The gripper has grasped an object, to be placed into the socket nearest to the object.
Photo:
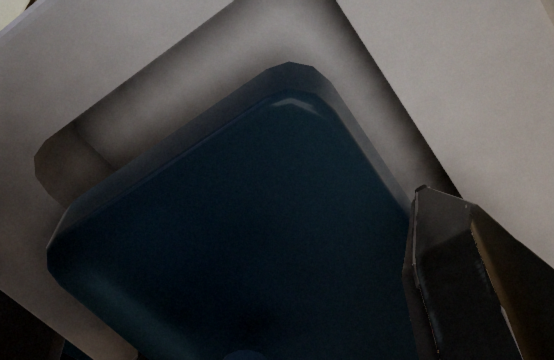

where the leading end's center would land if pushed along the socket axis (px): (291, 260)
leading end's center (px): (291, 271)
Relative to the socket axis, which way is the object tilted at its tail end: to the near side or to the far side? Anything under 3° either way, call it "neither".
neither
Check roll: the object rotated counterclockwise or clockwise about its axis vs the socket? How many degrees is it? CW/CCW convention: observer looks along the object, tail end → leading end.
clockwise, 1°
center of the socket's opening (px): (289, 222)
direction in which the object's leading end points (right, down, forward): [-0.05, -0.51, 0.86]
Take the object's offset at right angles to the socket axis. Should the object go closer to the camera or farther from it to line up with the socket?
Closer
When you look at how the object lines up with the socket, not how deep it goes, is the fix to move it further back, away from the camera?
No
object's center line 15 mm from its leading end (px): (293, 339)
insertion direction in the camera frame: [-0.04, -0.54, 0.84]
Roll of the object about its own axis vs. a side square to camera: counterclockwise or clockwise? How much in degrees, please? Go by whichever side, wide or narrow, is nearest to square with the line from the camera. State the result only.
counterclockwise, 35°
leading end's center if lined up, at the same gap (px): (290, 232)
